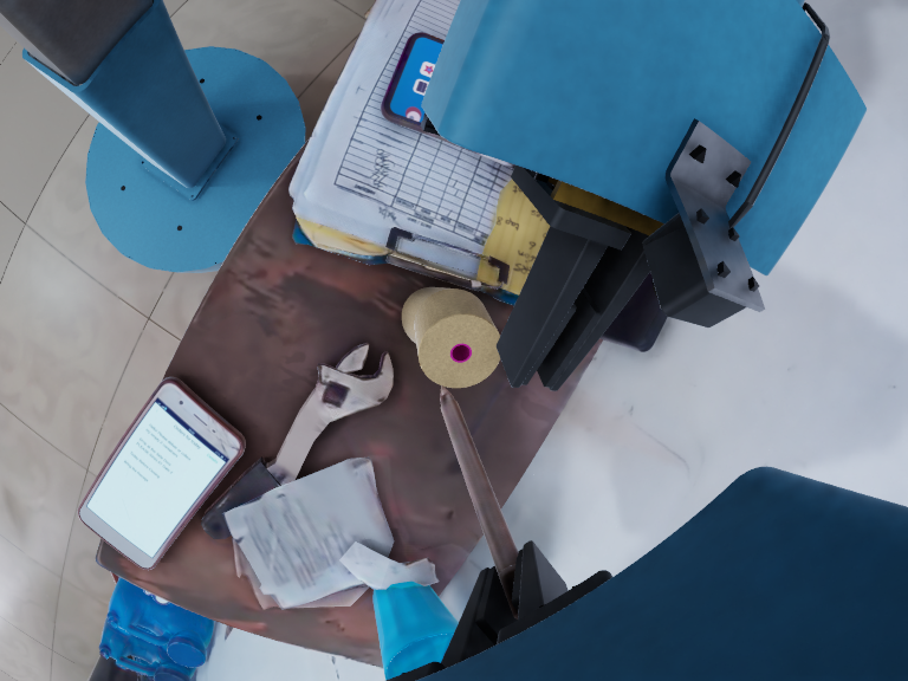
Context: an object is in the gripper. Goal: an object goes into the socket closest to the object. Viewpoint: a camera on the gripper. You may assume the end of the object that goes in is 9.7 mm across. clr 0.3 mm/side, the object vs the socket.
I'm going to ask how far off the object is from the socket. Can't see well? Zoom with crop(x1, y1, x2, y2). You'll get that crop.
crop(380, 330, 500, 450)
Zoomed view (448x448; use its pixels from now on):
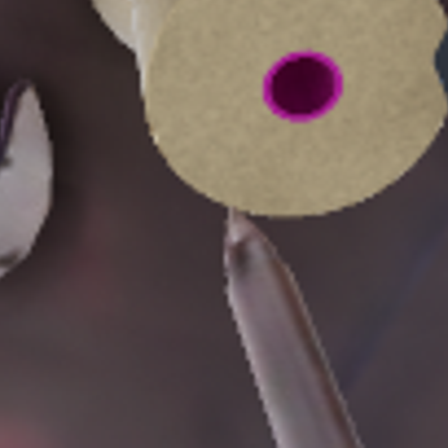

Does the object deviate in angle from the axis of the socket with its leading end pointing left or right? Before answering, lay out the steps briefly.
Leading end at (231, 207)
50 mm back along its center line: (309, 419)
If it were straight, that would be at (279, 422)
The difference has a component of 29.3 px right
At about 7.81 px/mm, that's 29.3 / 7.81 = 3.8 mm
Its back end leans asin(3.8 / 50) = 4° that way, so its leading end points left
Answer: left

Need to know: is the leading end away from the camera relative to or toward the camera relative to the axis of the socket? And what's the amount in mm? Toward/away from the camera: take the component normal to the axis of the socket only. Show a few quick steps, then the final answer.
Leading end at (231, 207), socket at (302, 86)
Gap along the axis ≈ 9.6 mm
Pushed straight in, it lands at (224, 174)
Its miss has a component of 64.3 px away from the camera
Scale that way ≈ 5.4 px/mm
Offset = 64.3 / 5.4 = 11.9 mm
Answer: 11.9 mm away

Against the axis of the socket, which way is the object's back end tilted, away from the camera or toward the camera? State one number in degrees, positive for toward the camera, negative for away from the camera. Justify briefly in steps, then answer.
If it were straight, the object would be seen about 34° from end-on
It's seen about 35° from end-on
Its back end leans 35 - 34 = 1° away from the camera, so its leading end points toward the camera
Answer: -1

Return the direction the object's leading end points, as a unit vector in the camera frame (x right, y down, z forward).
[-0.22, -0.46, 0.86]

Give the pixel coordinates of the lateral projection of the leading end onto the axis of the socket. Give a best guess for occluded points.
(313, 117)
